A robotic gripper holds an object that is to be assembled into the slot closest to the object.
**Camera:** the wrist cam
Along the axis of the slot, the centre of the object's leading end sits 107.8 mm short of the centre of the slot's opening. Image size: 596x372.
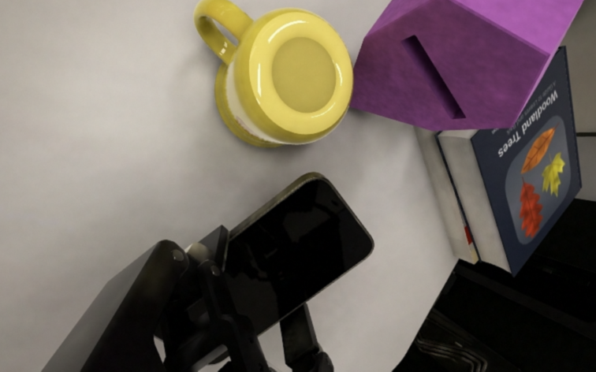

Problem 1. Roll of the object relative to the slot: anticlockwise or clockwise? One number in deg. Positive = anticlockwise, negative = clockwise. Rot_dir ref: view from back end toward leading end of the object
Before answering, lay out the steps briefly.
Across its leading end, its midline runs from (324, 173) to (373, 238)
Matched to the slot, that would run from (325, 174) to (372, 238)
So it's rolled about 2° anticlockwise
Final answer: 2
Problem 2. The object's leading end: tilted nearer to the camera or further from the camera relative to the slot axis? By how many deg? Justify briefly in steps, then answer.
If it were straight, the object would be seen about 81° from end-on
It's seen about 88° from end-on
Its back end leans 88 - 81 = 7° further from the camera, so its leading end points nearer to the camera
Final answer: Nearer, 7°
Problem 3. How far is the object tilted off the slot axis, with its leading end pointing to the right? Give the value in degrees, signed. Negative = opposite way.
19
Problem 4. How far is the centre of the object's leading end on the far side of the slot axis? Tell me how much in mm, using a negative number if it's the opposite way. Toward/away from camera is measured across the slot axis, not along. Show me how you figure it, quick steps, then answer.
Leading end at (350, 208), slot at (435, 82)
Gap along the axis ≈ 107.8 mm
Pushed straight in, it lands at (438, 77)
Its miss has a component of 5.6 px nearer to the camera
Scale that way ≈ 1.13 px/mm
Offset = 5.6 / 1.13 = 5.0 mm
Final answer: -5.0
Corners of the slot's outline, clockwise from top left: (399, 41), (415, 34), (466, 118), (451, 119)
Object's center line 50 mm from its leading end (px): (287, 255)
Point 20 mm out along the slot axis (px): (420, 104)
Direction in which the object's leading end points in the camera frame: [0.79, -0.61, -0.08]
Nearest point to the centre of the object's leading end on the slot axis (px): (350, 210)
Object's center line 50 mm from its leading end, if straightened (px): (305, 277)
